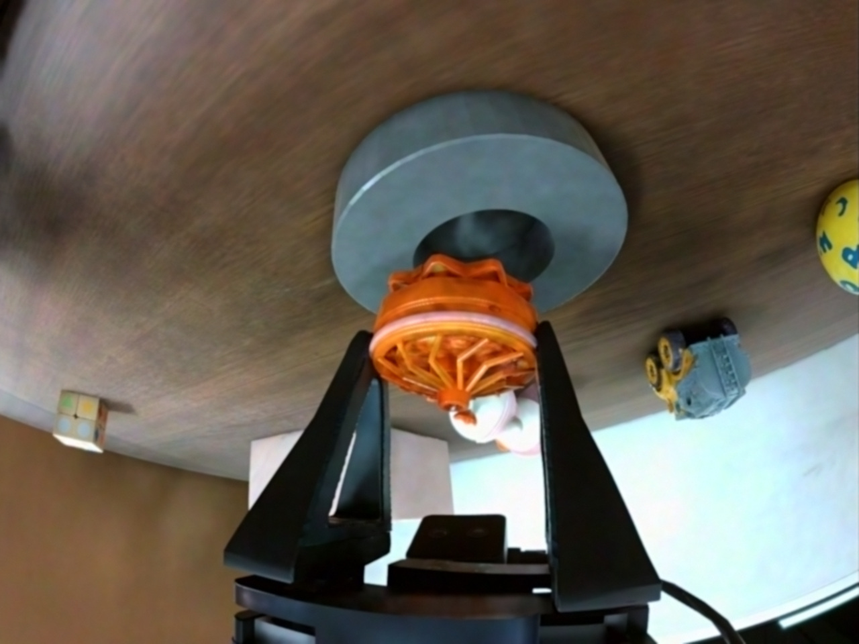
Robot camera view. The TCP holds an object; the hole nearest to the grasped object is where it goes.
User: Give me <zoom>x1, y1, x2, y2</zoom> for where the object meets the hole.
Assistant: <zoom>270, 150, 670, 550</zoom>
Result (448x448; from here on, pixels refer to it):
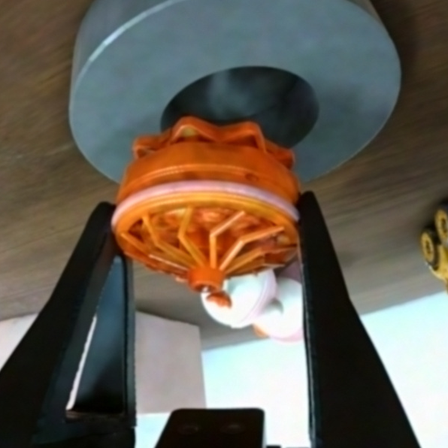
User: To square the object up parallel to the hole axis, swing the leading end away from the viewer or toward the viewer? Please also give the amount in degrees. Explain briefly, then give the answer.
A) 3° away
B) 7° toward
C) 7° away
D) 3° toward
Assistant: If it were straight, the object would be seen about 59° from end-on
It's seen about 56° from end-on
Its rear end leans 59 - 56 = 3° toward the viewer, so its leading end points away from the viewer
Final answer: D
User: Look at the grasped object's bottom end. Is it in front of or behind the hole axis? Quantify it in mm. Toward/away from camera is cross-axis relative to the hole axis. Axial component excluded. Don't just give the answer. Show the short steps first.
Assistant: Leading end at [210, 170], hole at [241, 123]
Gap along the axis ≈ 19.7 mm
Pushed straight in, it lands at [203, 117]
Its miss has a component of 11.9 px toward the viewer
Scale that way ≈ 1.88 px/mm
Offset = 11.9 / 1.88 = 6.3 mm
Final answer: 6.3 mm in front
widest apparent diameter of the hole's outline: 161 px
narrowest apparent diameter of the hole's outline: 98 px
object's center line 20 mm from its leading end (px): [208, 231]
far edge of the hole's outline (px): [245, 164]
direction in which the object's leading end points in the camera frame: [0.07, -0.85, 0.51]
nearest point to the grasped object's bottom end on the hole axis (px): [251, 174]
